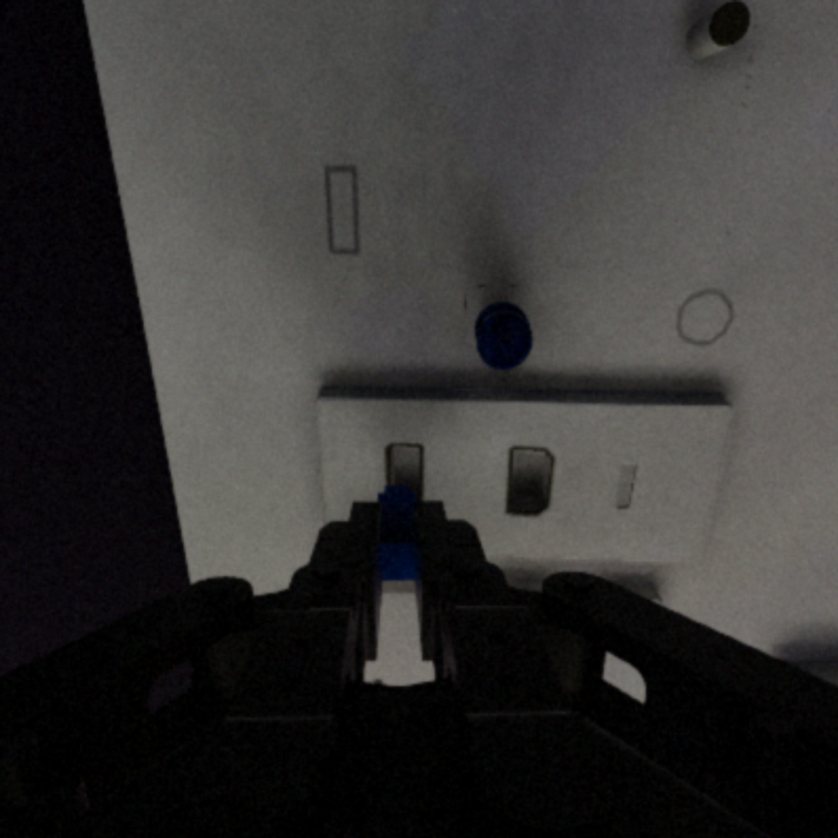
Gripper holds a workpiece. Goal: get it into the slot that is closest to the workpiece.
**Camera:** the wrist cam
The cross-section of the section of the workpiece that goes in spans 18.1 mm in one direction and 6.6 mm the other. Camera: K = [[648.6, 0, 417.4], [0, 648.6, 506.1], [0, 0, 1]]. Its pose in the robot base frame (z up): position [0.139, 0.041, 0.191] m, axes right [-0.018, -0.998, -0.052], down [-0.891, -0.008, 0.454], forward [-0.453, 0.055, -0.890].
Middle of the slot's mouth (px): (405, 478)
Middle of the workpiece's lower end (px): (399, 516)
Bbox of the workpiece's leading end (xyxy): [384, 483, 413, 547]
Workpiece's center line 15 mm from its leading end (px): (400, 540)
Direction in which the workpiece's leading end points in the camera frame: [-0.04, -0.39, 0.92]
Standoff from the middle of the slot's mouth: 24 mm

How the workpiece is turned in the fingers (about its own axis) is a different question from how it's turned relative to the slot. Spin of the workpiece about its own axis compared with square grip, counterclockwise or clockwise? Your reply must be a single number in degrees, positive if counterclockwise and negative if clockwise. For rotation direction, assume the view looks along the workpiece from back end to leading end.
3.4

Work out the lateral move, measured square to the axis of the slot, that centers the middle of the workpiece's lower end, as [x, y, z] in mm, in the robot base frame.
[0.1, 0.1, 0.0]

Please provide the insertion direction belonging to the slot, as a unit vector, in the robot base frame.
[0.00, 0.00, -1.00]

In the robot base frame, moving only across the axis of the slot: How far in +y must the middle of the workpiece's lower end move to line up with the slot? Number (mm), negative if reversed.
0

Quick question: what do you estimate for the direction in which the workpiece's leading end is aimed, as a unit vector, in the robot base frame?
[-0.07, 0.10, -0.99]

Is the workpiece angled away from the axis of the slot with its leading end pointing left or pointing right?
Left

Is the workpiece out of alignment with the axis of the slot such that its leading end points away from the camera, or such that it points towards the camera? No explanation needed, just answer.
Away

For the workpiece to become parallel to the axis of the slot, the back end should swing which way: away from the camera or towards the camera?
Away

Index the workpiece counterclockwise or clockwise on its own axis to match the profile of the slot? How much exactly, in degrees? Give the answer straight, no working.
3.3° clockwise
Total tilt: 6.8°
